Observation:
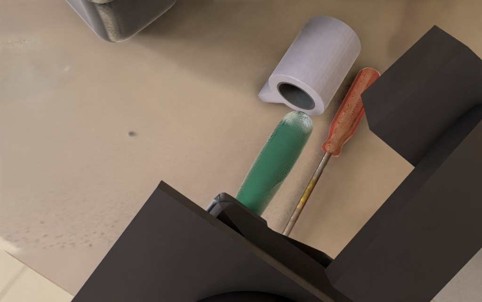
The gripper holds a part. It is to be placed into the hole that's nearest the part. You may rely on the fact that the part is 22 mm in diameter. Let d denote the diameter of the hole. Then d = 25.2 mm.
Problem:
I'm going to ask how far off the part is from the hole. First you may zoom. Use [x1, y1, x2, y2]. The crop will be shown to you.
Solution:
[210, 60, 400, 250]
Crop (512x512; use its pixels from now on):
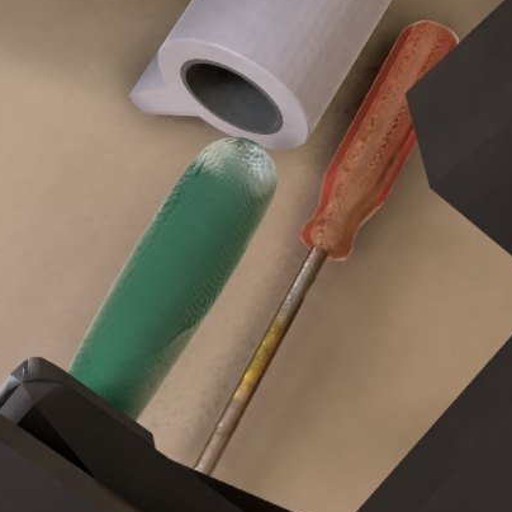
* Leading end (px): (253, 147)
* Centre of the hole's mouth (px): (230, 98)
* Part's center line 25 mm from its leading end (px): (202, 231)
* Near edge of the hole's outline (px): (242, 76)
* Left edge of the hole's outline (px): (185, 70)
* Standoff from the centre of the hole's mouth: 0.77 cm
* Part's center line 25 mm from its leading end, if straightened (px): (200, 234)
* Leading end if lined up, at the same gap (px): (214, 123)
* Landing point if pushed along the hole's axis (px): (269, 121)
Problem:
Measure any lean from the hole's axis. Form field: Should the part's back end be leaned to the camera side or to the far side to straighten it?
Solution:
The back end should be leaned 6° to the far side.
